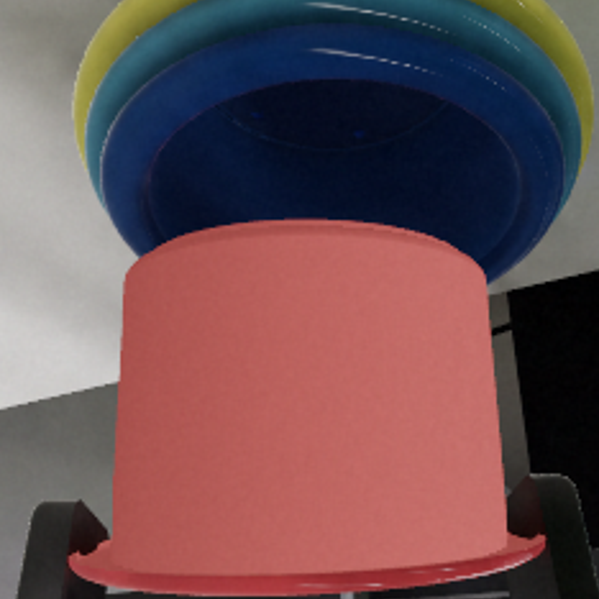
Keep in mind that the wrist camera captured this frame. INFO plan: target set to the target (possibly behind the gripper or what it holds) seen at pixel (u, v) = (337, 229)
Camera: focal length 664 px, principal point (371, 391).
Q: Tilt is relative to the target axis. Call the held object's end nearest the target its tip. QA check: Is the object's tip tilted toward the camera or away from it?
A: The tip is tilted 14° toward the camera.
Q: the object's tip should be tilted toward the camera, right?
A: no
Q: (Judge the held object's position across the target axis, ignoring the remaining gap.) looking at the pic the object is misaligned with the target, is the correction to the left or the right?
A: to the right
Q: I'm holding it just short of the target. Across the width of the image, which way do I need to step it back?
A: To the right.
